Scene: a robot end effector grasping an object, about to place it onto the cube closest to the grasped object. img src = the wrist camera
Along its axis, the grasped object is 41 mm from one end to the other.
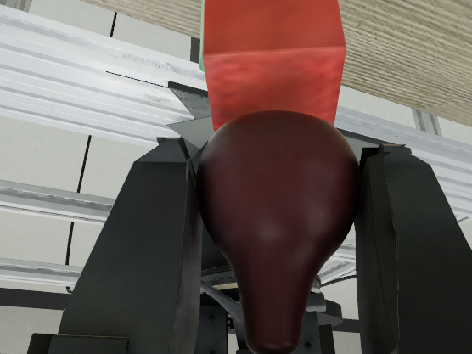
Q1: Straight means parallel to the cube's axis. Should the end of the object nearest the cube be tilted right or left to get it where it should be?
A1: left
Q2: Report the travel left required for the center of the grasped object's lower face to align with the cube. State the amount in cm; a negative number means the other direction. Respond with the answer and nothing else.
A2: 0.01
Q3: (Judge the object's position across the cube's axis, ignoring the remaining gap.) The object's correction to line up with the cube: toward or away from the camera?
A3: Toward
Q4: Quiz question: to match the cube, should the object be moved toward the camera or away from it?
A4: Toward it
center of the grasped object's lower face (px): (279,146)
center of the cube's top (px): (275,96)
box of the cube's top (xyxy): [200, 49, 352, 134]
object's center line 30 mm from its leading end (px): (274,291)
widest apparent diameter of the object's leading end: 140 px
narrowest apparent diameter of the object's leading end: 69 px
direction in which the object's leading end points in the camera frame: [0.06, -0.83, 0.55]
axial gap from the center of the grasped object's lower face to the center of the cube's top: 1.13 cm
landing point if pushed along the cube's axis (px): (276,102)
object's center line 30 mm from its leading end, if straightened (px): (289,291)
